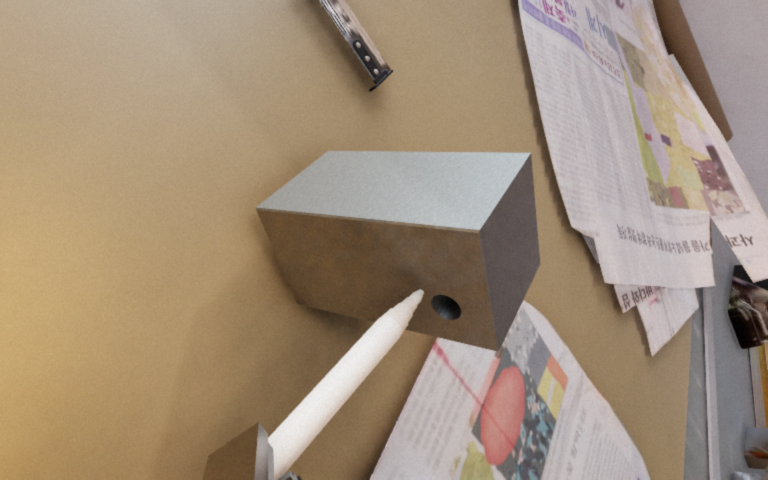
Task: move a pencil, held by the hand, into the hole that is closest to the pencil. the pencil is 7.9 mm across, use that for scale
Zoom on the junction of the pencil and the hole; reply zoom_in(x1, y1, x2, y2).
zoom_in(360, 230, 510, 380)
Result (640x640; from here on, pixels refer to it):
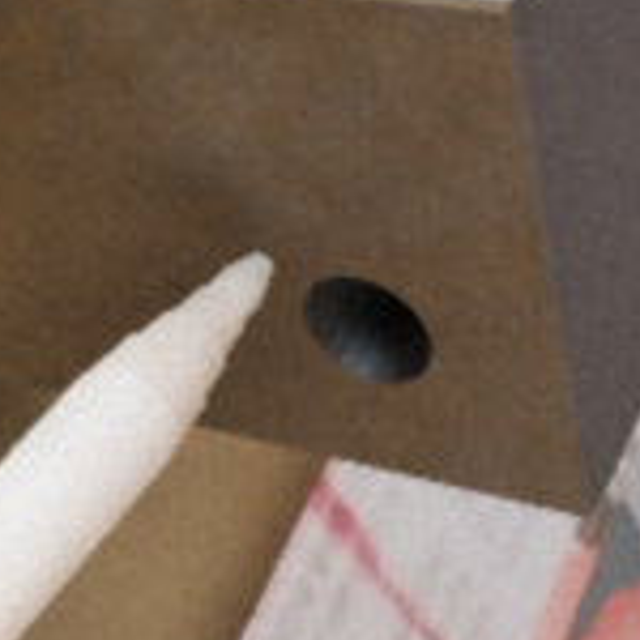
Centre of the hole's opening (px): (366, 330)
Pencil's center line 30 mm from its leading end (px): (14, 542)
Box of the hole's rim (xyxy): [303, 276, 432, 383]
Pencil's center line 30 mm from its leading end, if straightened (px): (50, 565)
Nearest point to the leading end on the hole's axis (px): (354, 349)
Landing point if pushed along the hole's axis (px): (277, 241)

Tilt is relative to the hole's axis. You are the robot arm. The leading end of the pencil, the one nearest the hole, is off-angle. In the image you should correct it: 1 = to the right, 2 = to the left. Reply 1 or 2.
2

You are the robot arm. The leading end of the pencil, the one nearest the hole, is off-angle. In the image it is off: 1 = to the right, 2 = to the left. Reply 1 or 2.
1

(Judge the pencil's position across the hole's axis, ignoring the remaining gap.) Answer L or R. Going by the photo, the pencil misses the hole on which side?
L

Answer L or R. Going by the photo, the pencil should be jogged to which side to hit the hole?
R

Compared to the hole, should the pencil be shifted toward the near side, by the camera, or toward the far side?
Toward the far side, 2.8 mm.

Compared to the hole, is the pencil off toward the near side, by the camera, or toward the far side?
Toward the near side, 2.8 mm.
